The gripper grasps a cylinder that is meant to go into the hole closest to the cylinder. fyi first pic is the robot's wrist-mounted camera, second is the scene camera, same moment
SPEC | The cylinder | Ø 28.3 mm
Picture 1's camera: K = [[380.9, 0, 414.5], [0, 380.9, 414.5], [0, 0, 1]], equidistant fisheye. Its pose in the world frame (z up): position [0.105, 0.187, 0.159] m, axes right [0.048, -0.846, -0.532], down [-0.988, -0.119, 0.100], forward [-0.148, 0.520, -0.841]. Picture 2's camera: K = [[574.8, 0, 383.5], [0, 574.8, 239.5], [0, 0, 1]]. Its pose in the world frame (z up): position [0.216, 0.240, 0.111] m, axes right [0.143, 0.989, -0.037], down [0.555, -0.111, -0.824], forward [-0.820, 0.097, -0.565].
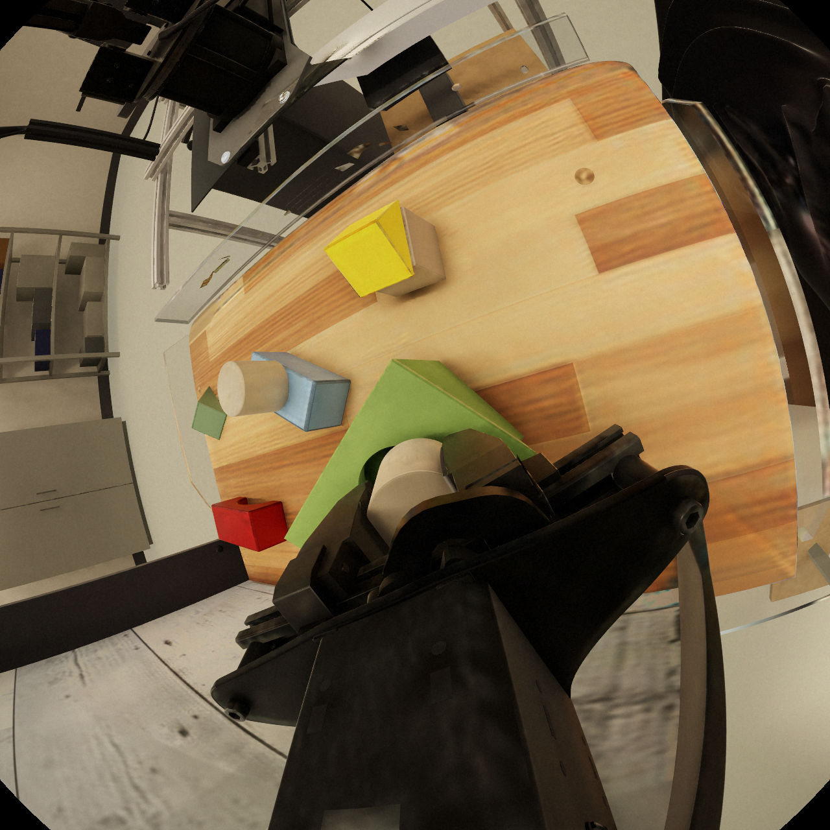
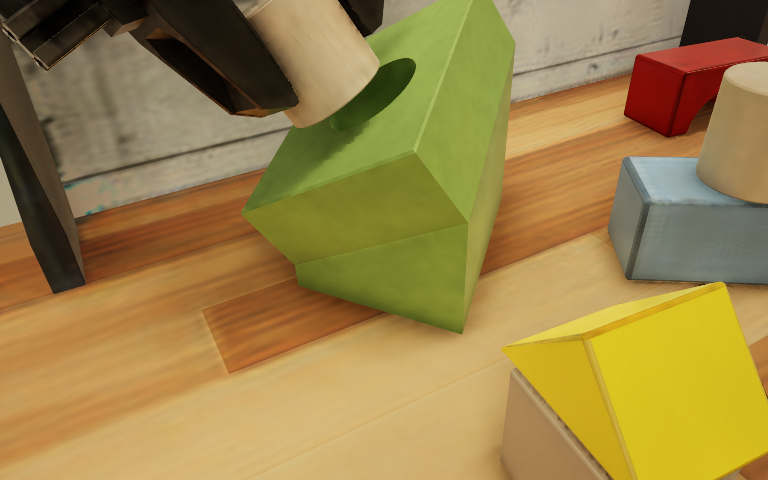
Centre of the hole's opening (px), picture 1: (400, 486)
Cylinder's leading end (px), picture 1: (421, 479)
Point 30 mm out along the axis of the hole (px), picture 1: (397, 522)
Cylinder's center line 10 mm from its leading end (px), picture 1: (421, 491)
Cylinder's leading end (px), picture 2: (337, 93)
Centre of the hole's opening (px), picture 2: (371, 93)
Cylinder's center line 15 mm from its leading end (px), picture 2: (301, 46)
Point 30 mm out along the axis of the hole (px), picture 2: (302, 2)
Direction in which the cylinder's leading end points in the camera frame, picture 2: [0.56, 0.68, 0.47]
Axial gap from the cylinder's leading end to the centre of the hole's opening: 7.6 mm
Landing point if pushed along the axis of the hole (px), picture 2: (353, 115)
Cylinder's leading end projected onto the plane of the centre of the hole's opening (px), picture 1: (420, 472)
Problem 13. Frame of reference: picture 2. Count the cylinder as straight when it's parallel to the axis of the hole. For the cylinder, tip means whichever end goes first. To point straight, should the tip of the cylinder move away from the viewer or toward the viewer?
away
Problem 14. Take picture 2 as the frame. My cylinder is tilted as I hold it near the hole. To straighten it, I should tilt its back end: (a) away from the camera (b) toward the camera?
b
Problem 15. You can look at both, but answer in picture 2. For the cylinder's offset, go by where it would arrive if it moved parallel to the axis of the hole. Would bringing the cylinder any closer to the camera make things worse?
Yes
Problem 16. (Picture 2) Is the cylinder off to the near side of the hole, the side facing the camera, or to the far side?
near
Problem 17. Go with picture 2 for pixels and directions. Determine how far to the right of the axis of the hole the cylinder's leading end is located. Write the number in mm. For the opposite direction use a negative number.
-7.5
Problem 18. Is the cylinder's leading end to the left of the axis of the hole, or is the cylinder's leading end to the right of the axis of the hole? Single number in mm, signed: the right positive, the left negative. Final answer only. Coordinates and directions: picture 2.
-7.5
